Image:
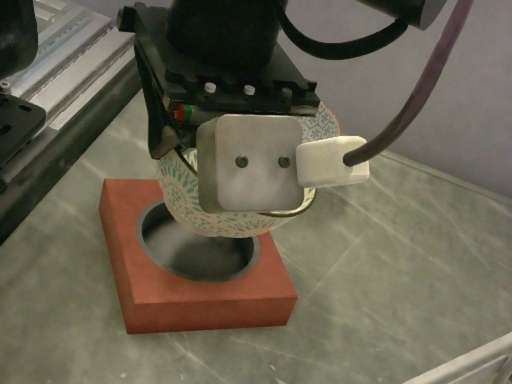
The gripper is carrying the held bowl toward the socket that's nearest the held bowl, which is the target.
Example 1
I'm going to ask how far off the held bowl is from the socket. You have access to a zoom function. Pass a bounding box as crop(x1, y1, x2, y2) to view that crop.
crop(110, 140, 320, 350)
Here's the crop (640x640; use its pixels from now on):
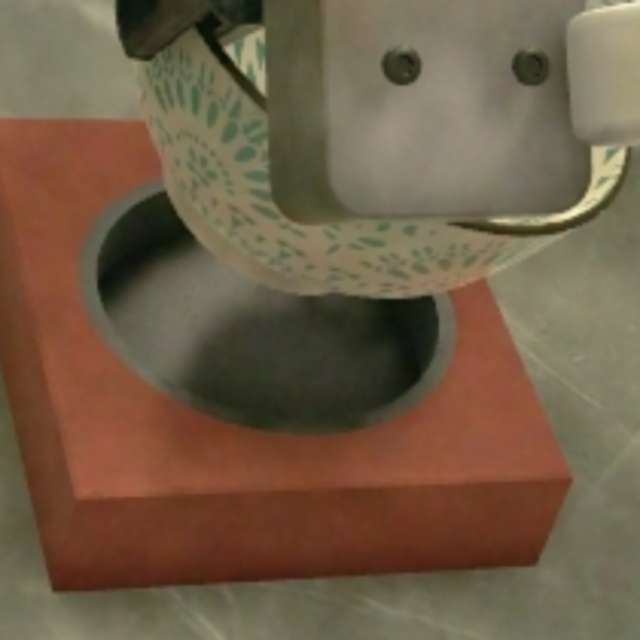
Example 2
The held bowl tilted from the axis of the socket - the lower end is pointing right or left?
Left
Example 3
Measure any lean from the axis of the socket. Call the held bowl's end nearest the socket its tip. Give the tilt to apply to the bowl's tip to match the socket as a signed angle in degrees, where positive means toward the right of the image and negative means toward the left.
+17°
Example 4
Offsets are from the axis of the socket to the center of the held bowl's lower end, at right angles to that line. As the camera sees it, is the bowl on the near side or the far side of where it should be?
the far side
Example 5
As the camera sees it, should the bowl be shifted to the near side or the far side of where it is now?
the near side
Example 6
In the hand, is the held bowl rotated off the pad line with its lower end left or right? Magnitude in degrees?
Can't tell exactly from this view: somewhere between 22° left and 44° right. A closer look or another angle would help.
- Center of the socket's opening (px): (270, 294)
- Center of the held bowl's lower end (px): (264, 204)
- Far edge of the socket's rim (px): (300, 190)
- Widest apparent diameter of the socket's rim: 350 px
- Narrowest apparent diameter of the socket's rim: 228 px
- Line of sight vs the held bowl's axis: 53°
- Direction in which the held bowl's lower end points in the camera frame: [-0.53, 0.65, 0.55]
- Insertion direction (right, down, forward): [-0.26, 0.76, 0.60]
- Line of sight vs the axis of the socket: 49°
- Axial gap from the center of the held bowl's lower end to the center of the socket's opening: 20.9 mm
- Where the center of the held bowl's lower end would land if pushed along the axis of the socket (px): (244, 272)
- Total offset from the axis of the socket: 8.7 mm
